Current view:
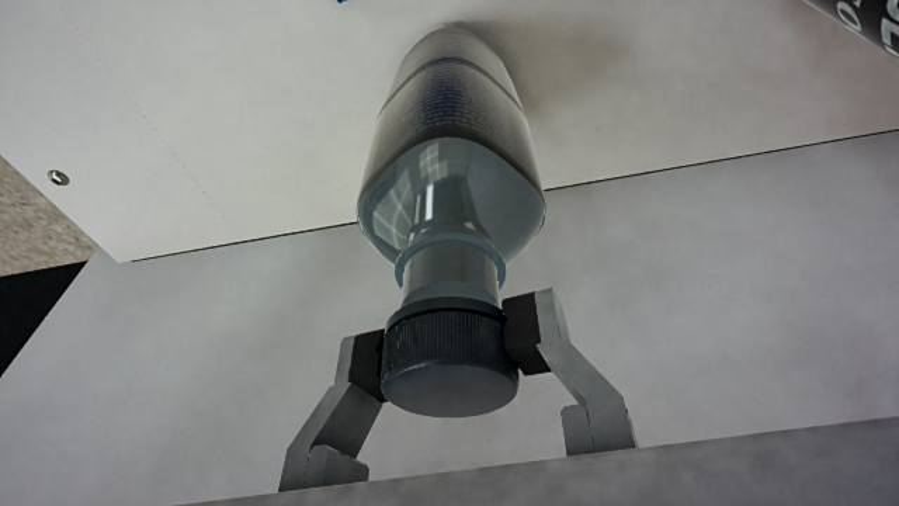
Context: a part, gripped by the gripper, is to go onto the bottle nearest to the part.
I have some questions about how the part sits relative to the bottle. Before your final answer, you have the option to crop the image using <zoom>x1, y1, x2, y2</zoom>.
<zoom>340, 190, 580, 430</zoom>
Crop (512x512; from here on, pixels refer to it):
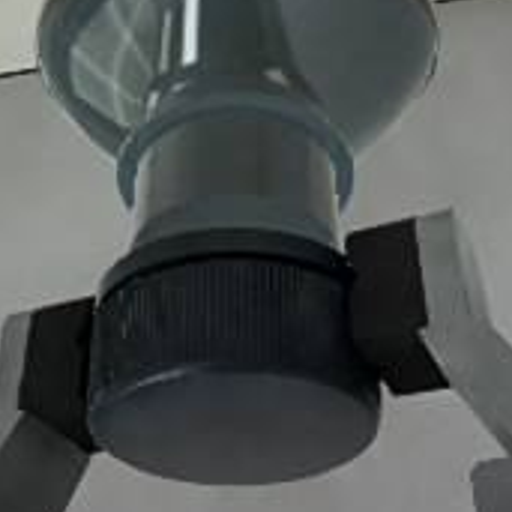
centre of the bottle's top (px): (235, 264)
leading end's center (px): (235, 305)
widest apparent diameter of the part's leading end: 278 px
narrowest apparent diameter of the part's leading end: 141 px
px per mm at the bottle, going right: 6.6
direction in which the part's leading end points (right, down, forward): [0.00, -0.77, 0.64]
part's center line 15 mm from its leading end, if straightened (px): (234, 402)
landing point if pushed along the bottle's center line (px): (235, 243)

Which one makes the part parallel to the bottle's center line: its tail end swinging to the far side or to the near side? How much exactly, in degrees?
near side, 4°

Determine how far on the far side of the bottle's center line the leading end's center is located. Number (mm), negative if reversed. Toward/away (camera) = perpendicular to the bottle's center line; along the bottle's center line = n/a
-5

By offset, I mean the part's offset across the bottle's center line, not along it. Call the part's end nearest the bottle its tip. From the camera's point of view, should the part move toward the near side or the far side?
Toward the far side.
